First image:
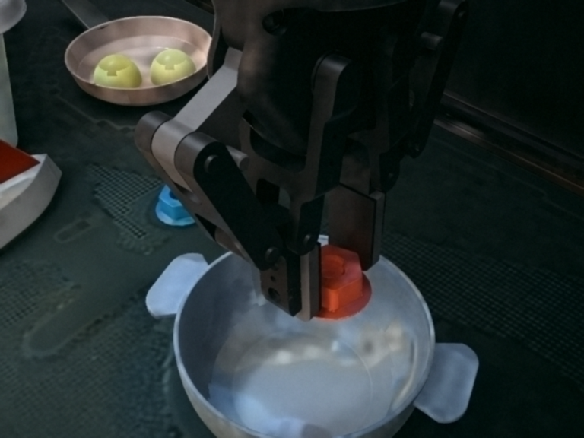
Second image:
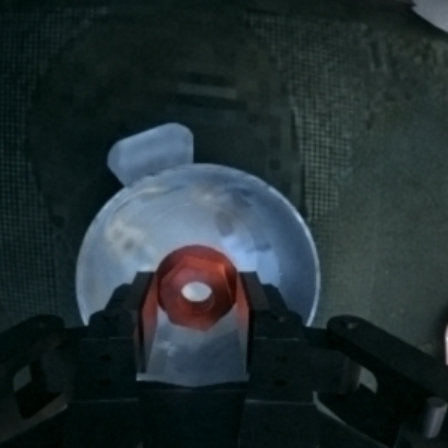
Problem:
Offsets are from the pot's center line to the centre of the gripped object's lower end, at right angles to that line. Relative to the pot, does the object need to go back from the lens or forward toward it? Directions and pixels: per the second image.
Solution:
Back from the lens, 11.9 mm.
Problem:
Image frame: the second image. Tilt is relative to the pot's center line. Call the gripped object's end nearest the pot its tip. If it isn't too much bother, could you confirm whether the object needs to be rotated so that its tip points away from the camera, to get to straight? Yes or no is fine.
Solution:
Yes
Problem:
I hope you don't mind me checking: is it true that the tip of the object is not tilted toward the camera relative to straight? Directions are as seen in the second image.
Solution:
No
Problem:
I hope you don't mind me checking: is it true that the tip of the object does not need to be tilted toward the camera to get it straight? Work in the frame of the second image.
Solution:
Yes
